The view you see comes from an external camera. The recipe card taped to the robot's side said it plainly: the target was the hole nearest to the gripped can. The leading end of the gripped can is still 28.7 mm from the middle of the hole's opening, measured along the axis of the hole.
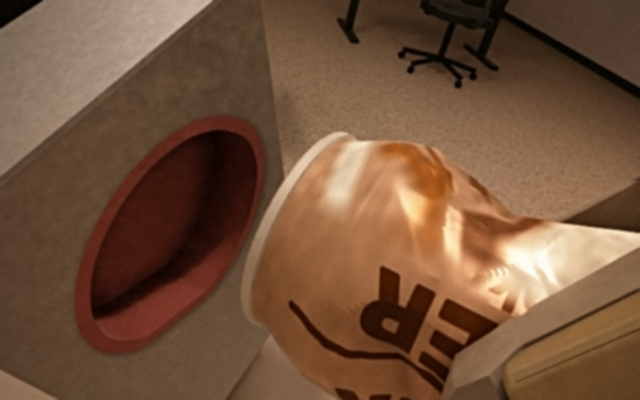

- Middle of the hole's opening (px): [187, 236]
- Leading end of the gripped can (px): [302, 227]
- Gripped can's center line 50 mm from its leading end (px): [483, 318]
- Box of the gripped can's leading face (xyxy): [239, 131, 352, 320]
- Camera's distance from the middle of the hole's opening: 14.6 cm
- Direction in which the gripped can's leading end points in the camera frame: [-0.86, -0.41, 0.32]
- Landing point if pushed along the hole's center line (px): [218, 182]
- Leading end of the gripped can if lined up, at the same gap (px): [271, 285]

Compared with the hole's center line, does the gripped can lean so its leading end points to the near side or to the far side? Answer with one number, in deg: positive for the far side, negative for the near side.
0

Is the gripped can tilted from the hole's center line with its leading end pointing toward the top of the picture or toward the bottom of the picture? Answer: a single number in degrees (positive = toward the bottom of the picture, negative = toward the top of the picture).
1
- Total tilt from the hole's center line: 1°
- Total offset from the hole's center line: 17 mm
